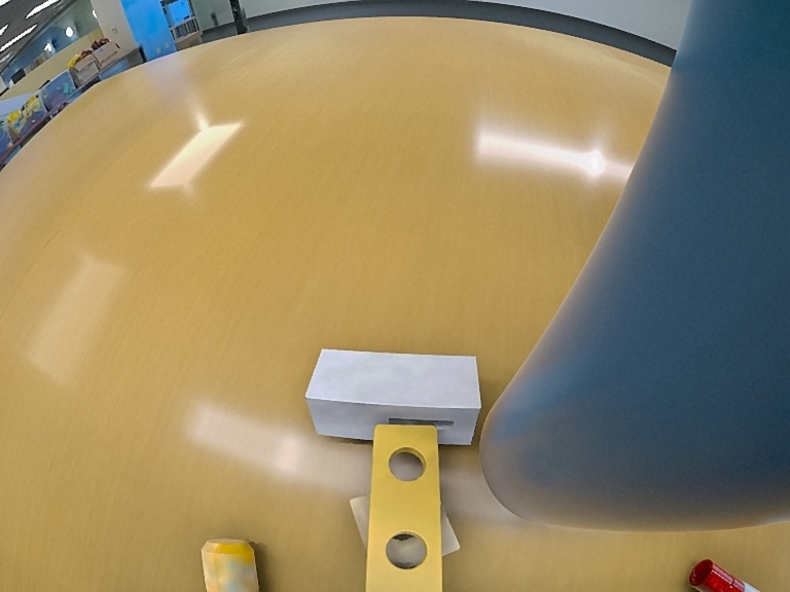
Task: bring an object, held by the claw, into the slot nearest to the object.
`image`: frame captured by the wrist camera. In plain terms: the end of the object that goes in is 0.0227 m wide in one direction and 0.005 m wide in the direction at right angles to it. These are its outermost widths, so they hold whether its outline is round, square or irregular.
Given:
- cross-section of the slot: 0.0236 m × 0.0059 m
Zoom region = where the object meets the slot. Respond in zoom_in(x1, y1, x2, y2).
zoom_in(240, 330, 490, 580)
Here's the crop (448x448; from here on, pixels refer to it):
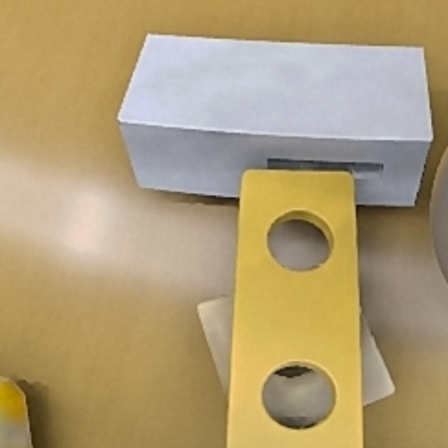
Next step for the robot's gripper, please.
Swing the object's back end 4 degrees left and 9 degrees towards the camera, pivoting on its leading end. Roll it 7 degrees counterclockwise, as seen from its back end. Move the object 5.3 mm right. Then slide it straight in.
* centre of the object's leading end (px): x=298, y=173
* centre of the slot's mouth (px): x=324, y=169
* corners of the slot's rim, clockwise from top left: x=266, y=157, x=383, y=163, x=380, y=179, x=267, y=174
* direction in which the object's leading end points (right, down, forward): [0.03, -0.67, 0.74]
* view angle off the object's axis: 64 degrees
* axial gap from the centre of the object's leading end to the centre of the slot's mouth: 1.5 mm
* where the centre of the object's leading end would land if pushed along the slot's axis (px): x=298, y=167
